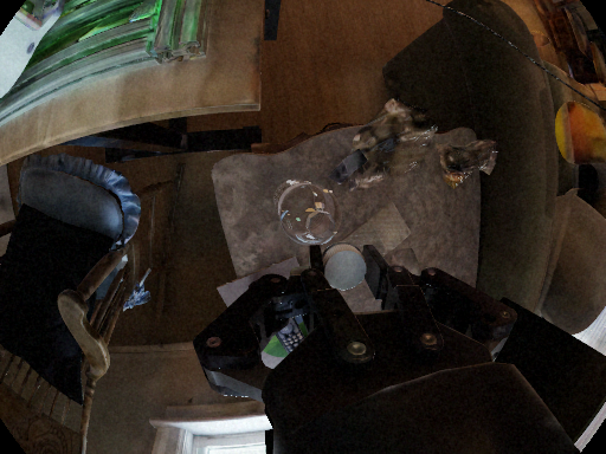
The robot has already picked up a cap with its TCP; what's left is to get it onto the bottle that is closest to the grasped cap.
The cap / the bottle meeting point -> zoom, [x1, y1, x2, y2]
[270, 180, 390, 300]
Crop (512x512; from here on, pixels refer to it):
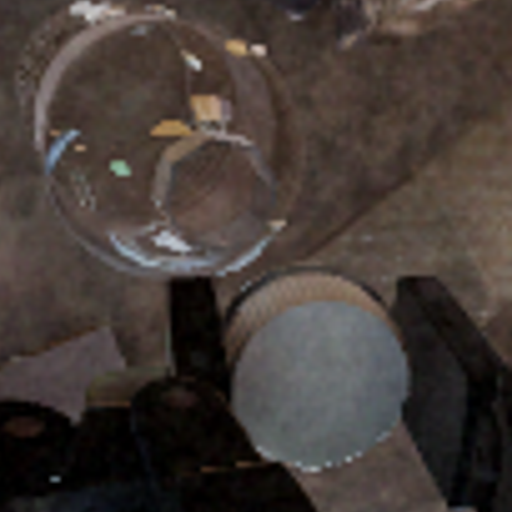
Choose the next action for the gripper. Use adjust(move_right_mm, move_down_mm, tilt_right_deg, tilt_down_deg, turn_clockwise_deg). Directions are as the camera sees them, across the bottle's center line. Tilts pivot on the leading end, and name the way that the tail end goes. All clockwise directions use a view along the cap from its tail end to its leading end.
adjust(-2.7, -15.1, 8, 3, 0)
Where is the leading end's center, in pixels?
(304, 352)
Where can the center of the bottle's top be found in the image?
(221, 196)
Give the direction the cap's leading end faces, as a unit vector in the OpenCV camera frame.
[-0.02, -0.19, 0.98]
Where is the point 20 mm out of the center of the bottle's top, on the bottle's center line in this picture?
(247, 221)
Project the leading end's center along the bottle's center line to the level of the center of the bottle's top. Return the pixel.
(232, 267)
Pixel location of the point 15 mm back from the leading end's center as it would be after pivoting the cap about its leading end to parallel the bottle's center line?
(334, 389)
